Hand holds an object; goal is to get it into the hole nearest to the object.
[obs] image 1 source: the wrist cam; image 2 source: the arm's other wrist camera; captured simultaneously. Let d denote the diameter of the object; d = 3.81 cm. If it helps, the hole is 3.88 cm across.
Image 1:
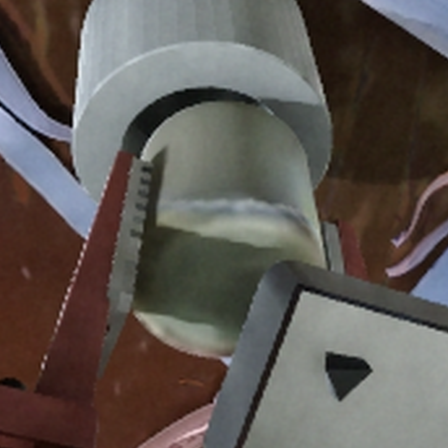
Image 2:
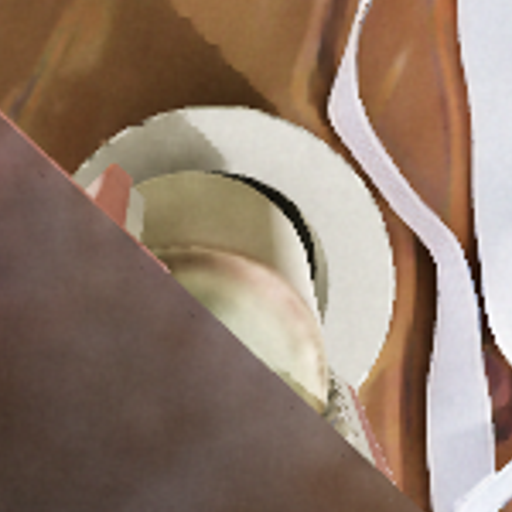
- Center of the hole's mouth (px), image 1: x=204, y=155
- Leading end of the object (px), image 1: x=223, y=173
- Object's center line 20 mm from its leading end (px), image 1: x=224, y=223
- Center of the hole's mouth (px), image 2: x=215, y=285
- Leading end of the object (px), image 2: x=192, y=282
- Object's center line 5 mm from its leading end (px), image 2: x=192, y=292
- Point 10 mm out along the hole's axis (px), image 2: x=215, y=294
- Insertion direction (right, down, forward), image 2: [0.01, -0.11, 0.99]
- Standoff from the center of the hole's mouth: 6.8 mm
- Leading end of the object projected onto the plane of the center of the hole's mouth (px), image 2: x=193, y=276
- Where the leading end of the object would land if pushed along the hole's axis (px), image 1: x=221, y=154

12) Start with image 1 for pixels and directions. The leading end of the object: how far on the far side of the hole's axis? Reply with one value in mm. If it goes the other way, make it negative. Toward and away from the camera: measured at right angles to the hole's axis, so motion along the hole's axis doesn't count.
0.2

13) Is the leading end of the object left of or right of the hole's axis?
Right

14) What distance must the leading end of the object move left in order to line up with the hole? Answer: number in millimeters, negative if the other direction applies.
4.1

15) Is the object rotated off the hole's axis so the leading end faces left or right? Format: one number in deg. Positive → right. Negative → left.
3.0

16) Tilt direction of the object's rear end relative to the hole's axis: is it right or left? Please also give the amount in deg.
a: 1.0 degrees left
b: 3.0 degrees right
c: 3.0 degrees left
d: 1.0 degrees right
c

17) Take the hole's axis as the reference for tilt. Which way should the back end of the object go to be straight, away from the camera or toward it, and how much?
Away from the camera, 10.9 degrees.

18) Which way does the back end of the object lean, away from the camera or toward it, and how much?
Toward the camera, 10.9 degrees.

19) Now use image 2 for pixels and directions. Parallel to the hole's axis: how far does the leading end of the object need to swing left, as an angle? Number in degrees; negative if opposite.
0.8
